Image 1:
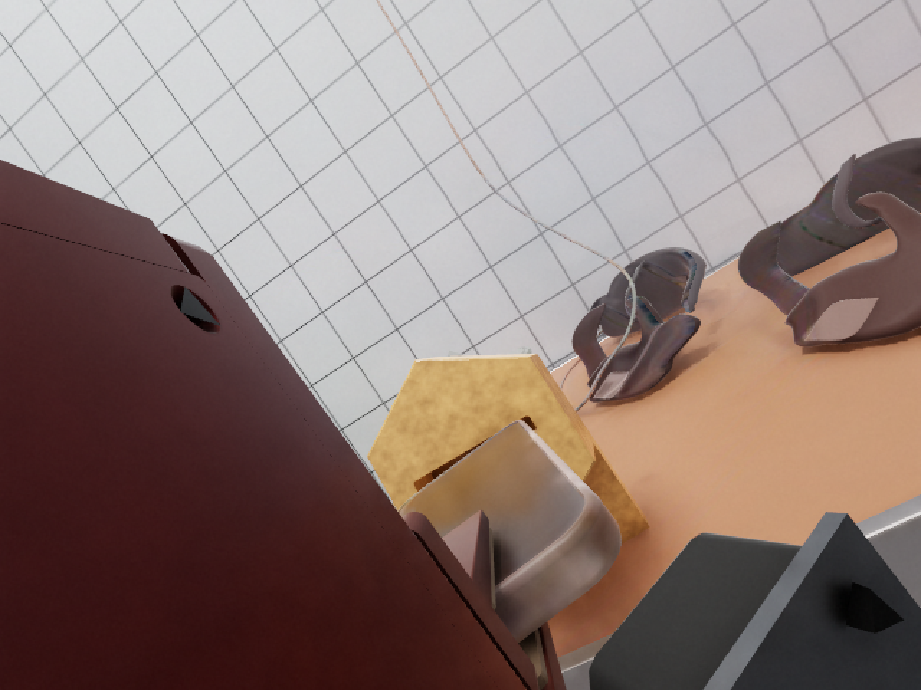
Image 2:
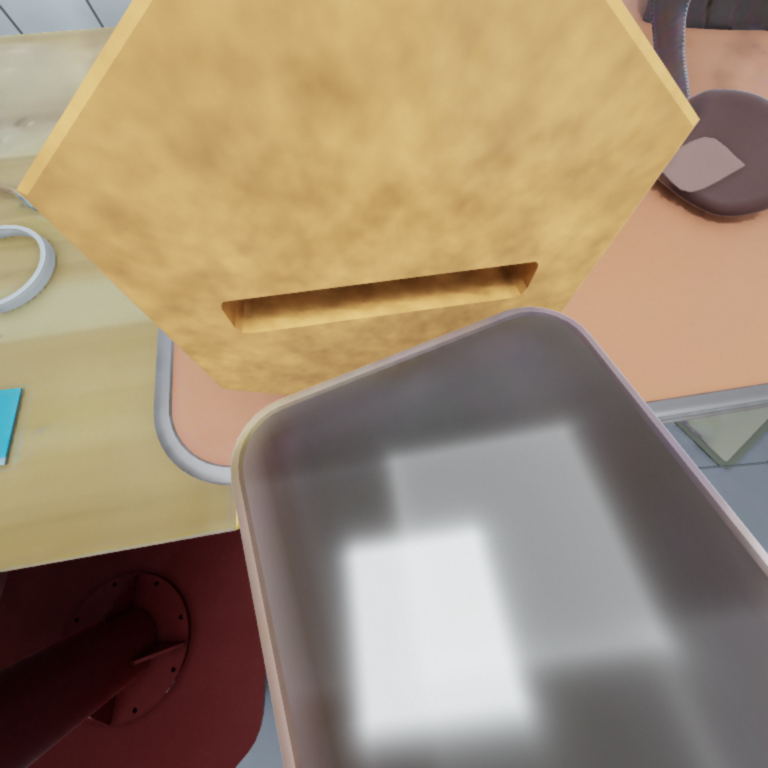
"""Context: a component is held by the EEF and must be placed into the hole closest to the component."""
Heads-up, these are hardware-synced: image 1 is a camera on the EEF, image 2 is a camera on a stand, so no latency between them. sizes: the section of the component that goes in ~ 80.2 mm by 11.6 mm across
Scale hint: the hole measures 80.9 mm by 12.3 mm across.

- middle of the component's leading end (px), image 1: (465, 468)
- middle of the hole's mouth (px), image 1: (474, 459)
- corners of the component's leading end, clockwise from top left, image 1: (410, 496), (508, 423), (520, 440), (422, 513)
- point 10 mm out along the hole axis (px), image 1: (470, 463)
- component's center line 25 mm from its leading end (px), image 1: (465, 479)
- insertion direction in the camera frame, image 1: [0.24, -0.01, 0.97]
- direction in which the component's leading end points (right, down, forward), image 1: [0.02, 0.04, 1.00]
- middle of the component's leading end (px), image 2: (396, 361)
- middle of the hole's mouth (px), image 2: (384, 299)
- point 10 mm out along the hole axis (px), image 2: (391, 328)
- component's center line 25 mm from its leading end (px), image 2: (443, 462)
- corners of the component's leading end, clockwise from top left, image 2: (250, 406), (528, 297), (513, 325), (272, 420)
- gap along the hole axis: 19.7 mm
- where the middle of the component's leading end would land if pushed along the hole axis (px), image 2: (383, 299)
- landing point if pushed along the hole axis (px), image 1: (473, 459)

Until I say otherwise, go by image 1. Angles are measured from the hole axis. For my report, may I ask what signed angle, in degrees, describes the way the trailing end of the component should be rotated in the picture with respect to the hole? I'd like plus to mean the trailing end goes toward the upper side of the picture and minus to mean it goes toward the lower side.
-3°

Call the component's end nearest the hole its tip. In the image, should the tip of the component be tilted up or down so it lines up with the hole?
up

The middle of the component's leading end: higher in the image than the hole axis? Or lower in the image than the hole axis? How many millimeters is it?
lower, 0.3 mm

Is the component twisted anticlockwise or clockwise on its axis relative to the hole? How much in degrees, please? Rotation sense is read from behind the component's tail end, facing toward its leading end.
anticlockwise, 5°

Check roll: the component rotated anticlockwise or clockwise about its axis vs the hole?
anticlockwise

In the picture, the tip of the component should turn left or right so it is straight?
right

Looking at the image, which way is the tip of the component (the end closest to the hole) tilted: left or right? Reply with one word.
left

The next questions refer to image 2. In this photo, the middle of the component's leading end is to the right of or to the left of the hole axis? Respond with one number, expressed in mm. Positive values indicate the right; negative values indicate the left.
-0.5

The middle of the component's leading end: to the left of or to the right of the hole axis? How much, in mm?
left, 0.5 mm
